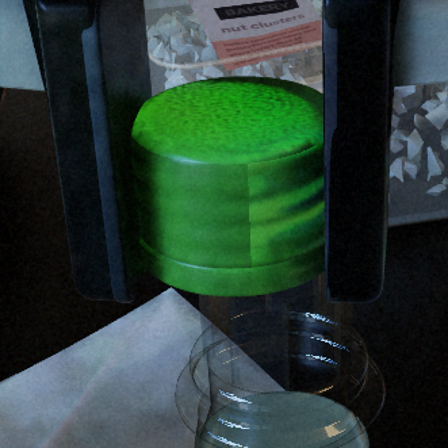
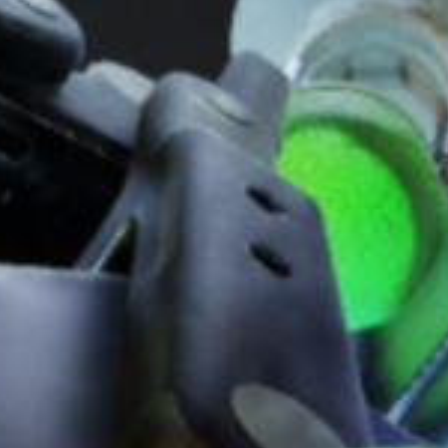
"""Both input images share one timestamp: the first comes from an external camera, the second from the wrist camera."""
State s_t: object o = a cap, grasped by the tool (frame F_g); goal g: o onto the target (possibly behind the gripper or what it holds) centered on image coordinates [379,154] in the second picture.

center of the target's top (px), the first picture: (275, 262)
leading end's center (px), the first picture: (239, 244)
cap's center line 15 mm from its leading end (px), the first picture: (234, 133)
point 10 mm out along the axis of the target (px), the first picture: (272, 194)
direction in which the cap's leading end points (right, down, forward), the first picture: [0.05, 0.82, 0.57]
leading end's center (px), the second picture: (330, 184)
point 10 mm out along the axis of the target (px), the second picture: (382, 176)
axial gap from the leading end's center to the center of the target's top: 5.7 mm
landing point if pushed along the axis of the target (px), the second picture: (330, 171)
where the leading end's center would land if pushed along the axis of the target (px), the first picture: (242, 283)
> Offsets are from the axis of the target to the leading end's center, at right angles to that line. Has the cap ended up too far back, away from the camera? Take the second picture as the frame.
Yes
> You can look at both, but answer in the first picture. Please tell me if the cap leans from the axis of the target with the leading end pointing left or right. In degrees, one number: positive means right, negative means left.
0
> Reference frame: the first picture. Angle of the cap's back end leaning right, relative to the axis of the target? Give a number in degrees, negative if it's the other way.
0
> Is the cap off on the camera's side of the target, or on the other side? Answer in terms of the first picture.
the camera's side
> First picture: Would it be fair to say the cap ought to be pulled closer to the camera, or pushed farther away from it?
pushed
